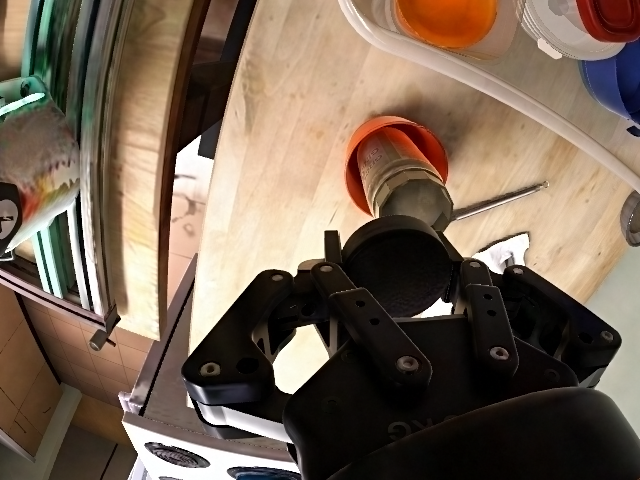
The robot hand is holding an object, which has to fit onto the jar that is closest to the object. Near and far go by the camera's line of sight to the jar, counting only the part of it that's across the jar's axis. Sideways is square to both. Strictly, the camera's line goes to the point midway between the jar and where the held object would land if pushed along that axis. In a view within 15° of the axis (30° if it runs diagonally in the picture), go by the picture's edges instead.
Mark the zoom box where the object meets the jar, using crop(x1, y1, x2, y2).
crop(260, 130, 540, 410)
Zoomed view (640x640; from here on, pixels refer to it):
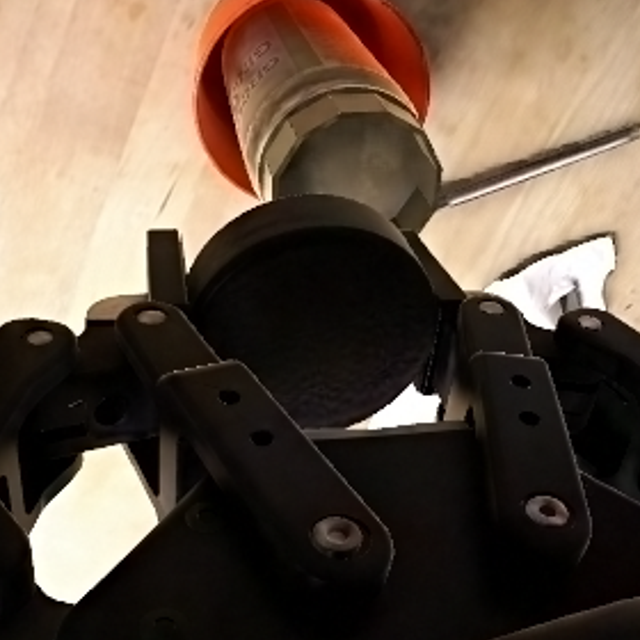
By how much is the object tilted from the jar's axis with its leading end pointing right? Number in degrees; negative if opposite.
-2
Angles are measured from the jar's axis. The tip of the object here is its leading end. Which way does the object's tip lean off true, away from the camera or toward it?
Away
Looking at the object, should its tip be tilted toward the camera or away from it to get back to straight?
toward
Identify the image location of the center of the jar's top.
[358, 193]
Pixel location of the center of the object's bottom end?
[300, 301]
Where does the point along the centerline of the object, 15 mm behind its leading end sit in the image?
[315, 345]
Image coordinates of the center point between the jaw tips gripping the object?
[279, 264]
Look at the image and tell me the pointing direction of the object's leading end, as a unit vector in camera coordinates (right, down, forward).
[0.00, -0.48, 0.88]
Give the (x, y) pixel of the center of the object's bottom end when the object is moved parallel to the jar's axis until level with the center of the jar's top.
[275, 221]
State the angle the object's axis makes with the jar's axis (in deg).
4°
